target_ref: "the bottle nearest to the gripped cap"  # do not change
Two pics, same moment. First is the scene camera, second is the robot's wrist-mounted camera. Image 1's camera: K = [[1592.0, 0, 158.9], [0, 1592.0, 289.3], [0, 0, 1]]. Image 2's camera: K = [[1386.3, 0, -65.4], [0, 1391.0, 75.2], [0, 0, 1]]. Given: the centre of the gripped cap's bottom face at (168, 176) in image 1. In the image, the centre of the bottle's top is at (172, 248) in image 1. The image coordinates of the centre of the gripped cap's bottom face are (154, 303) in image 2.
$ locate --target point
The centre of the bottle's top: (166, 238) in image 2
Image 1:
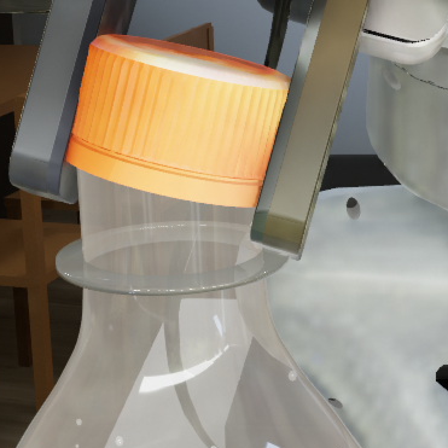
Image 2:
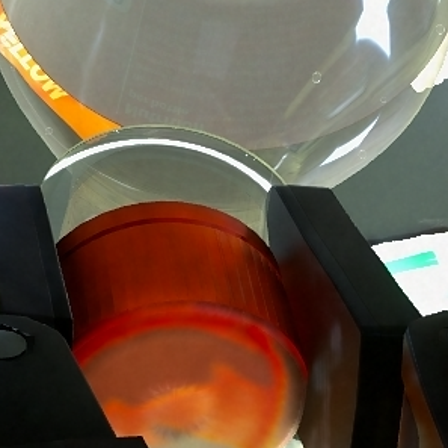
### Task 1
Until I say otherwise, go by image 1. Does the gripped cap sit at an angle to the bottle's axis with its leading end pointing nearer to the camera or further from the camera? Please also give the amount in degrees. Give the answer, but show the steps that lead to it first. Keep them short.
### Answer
If it were straight, the gripped cap would be seen about 77° from end-on
It's seen about 80° from end-on
Its rear end leans 80 - 77 = 3° further from the camera, so its leading end points nearer to the camera
Answer: Nearer, 3°

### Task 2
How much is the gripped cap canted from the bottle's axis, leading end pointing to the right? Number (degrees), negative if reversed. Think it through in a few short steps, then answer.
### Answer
Leading end at (168, 176)
10 mm back along its center line: (183, 106)
If it were straight, that would be at (164, 105)
The difference has a component of 19.0 px to the right
At about 7.36 px/mm, that's 19.0 / 7.36 = 2.6 mm
Its rear end leans asin(2.6 / 10) = 15° that way, so its leading end points to the left
Answer: -15
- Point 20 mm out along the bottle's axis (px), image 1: (166, 107)
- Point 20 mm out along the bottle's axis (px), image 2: (144, 363)
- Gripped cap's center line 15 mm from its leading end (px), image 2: (172, 397)
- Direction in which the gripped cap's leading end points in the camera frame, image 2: [0.01, -0.53, 0.85]
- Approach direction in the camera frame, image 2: [0.25, -0.60, 0.76]
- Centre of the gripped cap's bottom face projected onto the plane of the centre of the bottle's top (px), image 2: (165, 241)
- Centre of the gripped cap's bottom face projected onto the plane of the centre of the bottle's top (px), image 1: (171, 249)
